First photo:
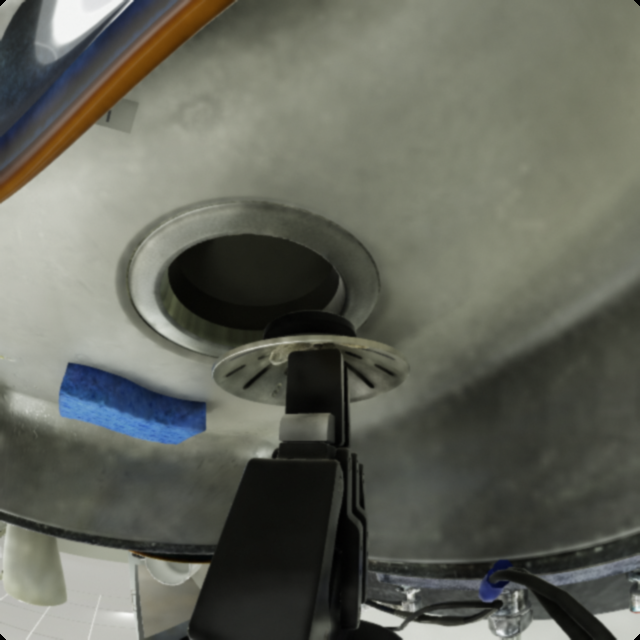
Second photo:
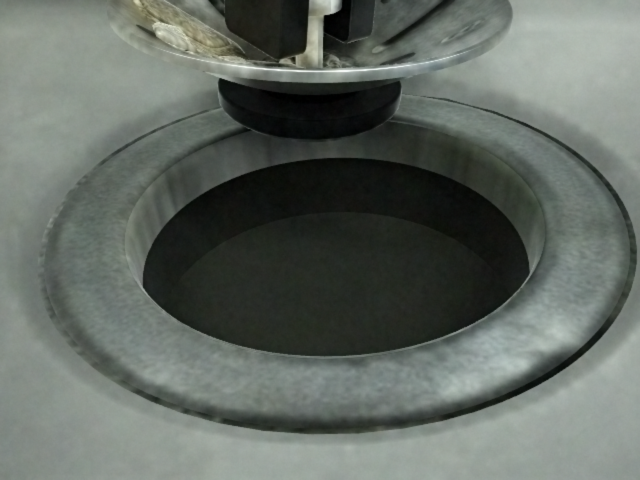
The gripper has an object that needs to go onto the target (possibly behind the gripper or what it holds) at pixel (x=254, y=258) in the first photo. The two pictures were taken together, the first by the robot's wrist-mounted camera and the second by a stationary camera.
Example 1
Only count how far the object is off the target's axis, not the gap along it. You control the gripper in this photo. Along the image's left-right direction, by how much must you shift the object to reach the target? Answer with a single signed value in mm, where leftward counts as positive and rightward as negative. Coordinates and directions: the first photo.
+26 mm
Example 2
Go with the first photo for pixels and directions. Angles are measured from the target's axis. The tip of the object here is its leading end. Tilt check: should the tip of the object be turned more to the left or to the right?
left
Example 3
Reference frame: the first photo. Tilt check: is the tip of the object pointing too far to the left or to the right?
right
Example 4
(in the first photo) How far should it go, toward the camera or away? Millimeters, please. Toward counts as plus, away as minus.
+5 mm
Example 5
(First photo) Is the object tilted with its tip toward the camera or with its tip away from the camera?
It's tilted 3° with its tip toward the camera.
